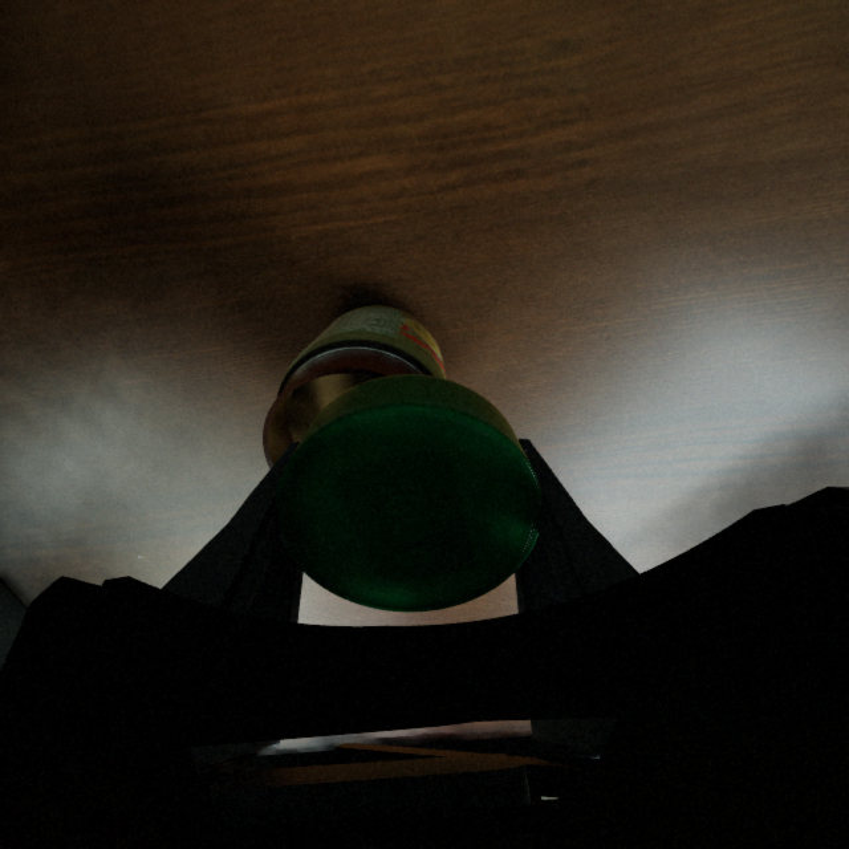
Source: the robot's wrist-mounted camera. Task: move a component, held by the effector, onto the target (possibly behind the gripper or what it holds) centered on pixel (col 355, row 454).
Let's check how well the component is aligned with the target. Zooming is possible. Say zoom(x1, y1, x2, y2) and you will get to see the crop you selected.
zoom(130, 230, 610, 710)
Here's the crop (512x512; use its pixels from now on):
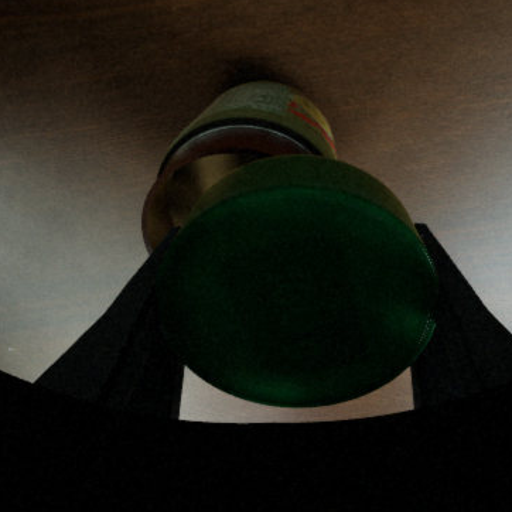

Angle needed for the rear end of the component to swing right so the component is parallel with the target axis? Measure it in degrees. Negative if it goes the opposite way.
0

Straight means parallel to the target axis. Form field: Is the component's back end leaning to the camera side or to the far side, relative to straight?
The back end leans 2° to the camera side.

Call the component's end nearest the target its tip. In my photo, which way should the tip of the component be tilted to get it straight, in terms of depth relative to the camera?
Toward the camera

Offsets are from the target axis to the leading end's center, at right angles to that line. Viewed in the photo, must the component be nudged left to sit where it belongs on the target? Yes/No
Yes

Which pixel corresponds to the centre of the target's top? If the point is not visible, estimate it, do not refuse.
x=240, y=239

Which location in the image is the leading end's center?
x=299, y=266

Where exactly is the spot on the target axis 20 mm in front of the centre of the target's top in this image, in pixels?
x=228, y=282

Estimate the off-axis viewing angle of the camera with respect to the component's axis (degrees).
36°

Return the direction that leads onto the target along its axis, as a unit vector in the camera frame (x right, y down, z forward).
[0.00, -0.48, 0.88]

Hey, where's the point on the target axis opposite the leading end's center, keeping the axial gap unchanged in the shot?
x=234, y=261

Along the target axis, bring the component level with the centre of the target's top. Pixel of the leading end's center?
x=300, y=243

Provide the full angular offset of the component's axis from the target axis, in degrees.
2°
